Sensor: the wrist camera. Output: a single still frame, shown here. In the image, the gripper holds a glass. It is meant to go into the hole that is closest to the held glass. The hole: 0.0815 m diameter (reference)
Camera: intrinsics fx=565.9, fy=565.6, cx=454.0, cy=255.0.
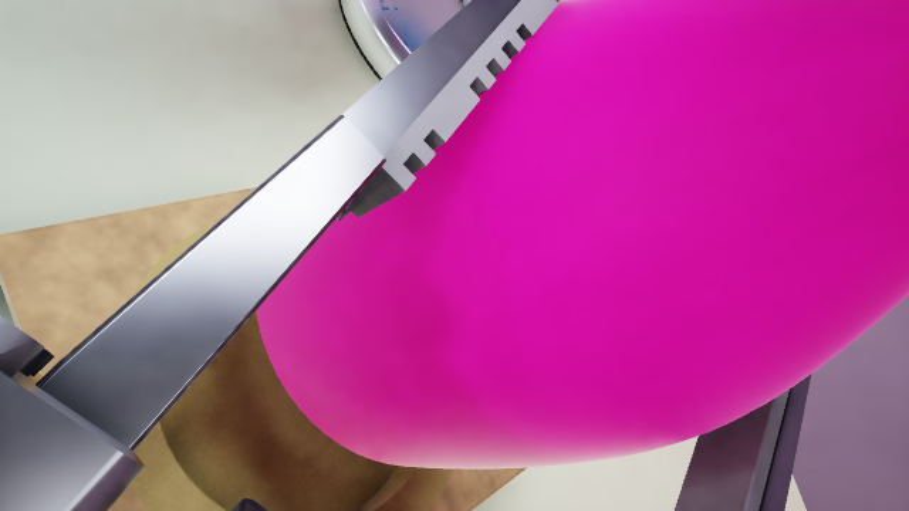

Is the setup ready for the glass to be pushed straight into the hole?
No. Swing the glass's back end 5° left and 7° toward the top of the picture, pivoting on its leading end. Shift the glass 10.5 mm left and 11.7 mm toward the bottom of the picture. Then slide it straight in.

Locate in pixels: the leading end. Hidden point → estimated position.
(418, 291)

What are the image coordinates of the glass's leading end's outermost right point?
(537, 324)

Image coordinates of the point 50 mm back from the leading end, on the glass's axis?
(571, 235)

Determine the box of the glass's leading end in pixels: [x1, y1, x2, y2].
[252, 138, 536, 464]

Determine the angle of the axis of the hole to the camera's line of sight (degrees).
23°

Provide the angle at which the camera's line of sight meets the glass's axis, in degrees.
35°

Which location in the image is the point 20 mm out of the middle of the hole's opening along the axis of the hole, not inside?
(343, 351)

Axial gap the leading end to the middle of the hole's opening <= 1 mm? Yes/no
No

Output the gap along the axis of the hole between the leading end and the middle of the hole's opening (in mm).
39.9 mm

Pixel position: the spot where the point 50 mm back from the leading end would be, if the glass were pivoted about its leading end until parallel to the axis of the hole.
(552, 196)

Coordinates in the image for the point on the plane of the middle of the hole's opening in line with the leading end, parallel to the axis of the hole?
(354, 336)
